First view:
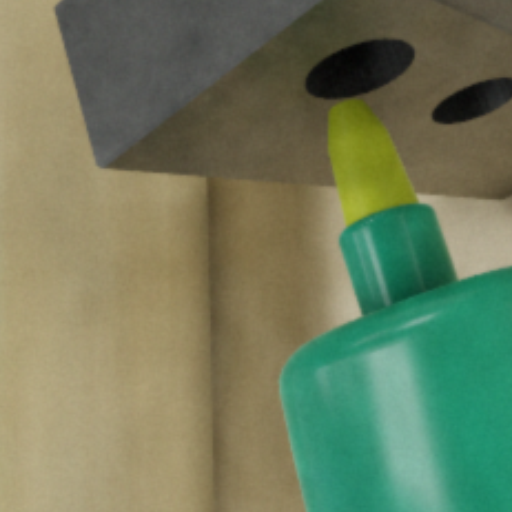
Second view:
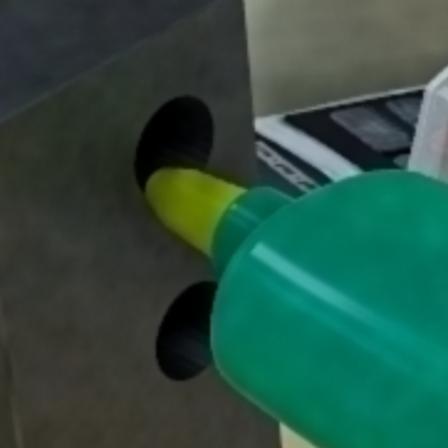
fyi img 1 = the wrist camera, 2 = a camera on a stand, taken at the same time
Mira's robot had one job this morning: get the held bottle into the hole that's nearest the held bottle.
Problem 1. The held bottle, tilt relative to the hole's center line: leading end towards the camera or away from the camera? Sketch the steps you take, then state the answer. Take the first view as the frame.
If it were straight, the held bottle would be seen about 67° from end-on
It's seen about 70° from end-on
Its back end leans 70 - 67 = 3° away from the camera, so its leading end points towards the camera
So: towards
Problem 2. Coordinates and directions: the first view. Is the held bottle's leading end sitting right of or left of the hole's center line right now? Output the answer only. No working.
left
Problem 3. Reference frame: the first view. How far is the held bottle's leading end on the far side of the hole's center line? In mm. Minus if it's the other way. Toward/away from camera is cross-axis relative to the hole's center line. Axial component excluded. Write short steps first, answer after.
The first view: leading end at (346, 106), hole at (360, 70)
The second view: leading end at (157, 185), hole at (174, 148)
Let g be the gap along the axis, d the offset away from the first view's camera, and s the offset to the right in the first view
s ≈ -3.3 mm
In the first view it looks 3.8 mm out along the axis: 0.91 g + 0.42 d + 0.01 s = 3.8
In the second view it looks 5.4 mm across the axis (down is positive): 0.99 d - 0.14 s = 5.4
Solving: g = 1.9 mm, d = 5.0 mm
So: 5.0
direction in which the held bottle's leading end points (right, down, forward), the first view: [-0.32, -0.94, 0.14]
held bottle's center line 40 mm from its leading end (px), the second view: (375, 303)
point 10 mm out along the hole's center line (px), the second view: (227, 172)
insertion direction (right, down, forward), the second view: [-0.71, -0.34, 0.62]
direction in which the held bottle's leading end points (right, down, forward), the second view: [-0.69, -0.39, 0.62]
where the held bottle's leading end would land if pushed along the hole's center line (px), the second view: (147, 180)
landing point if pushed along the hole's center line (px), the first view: (342, 93)
